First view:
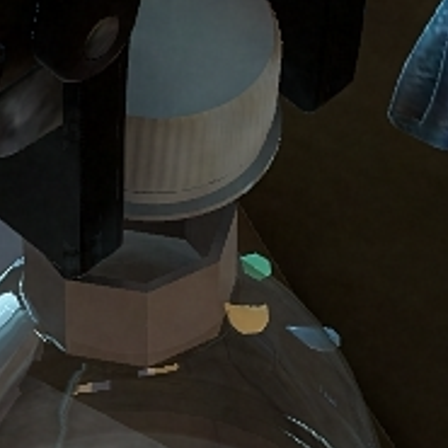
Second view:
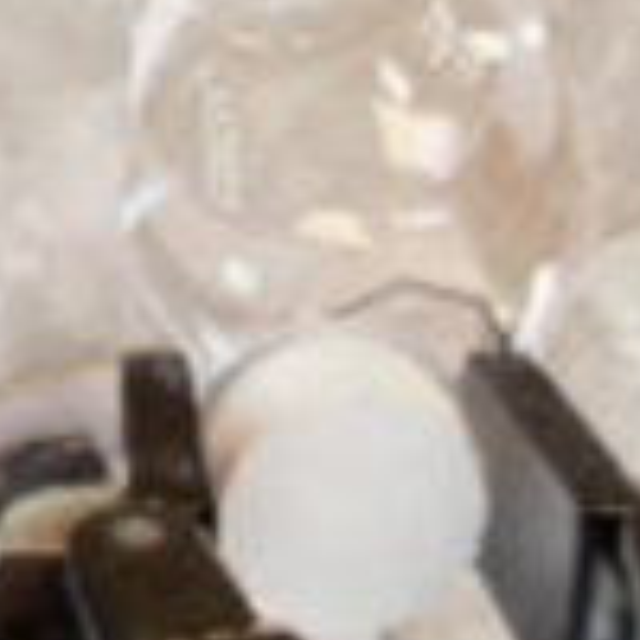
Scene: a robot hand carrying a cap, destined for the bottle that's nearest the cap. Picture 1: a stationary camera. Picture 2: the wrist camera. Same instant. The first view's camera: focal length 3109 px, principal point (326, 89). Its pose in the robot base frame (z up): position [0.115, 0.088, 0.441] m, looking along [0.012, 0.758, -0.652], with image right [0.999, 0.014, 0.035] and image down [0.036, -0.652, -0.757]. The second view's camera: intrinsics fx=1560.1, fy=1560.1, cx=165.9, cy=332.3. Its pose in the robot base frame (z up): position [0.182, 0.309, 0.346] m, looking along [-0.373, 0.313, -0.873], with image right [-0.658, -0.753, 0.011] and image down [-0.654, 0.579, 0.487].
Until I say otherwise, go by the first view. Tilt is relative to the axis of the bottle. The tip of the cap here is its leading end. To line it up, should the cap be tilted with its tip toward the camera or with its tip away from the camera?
Tilt it 7.7° with its tip toward the camera.

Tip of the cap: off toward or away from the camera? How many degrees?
Away, 7.7°

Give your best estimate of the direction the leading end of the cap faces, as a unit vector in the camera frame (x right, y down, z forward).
[-0.09, 0.66, 0.74]

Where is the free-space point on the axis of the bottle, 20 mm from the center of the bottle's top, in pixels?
(129, 84)

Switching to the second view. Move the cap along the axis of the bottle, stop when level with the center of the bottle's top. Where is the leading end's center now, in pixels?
(321, 424)

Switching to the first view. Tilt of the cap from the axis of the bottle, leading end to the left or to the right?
Left

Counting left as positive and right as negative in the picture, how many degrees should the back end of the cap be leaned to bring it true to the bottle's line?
2.8°

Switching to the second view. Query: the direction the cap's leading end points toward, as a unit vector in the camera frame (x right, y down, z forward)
[-0.07, -0.37, 0.93]

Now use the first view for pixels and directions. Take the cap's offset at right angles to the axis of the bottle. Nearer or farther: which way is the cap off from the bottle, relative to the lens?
Farther

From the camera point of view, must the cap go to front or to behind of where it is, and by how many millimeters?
To front, 11 mm

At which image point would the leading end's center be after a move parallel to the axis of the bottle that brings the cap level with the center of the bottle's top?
(148, 152)

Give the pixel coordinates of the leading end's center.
(148, 119)

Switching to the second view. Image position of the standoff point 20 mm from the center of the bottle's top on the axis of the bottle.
(439, 479)

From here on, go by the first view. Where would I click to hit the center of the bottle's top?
(130, 217)

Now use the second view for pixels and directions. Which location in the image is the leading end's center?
(325, 450)

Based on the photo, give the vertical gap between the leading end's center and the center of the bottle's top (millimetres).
5

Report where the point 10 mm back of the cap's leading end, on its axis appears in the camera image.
(342, 492)

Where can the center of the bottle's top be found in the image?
(409, 376)

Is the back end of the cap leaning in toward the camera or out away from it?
toward

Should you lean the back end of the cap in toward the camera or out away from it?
away

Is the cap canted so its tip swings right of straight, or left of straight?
Left

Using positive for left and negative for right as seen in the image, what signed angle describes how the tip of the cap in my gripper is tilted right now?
5.3°
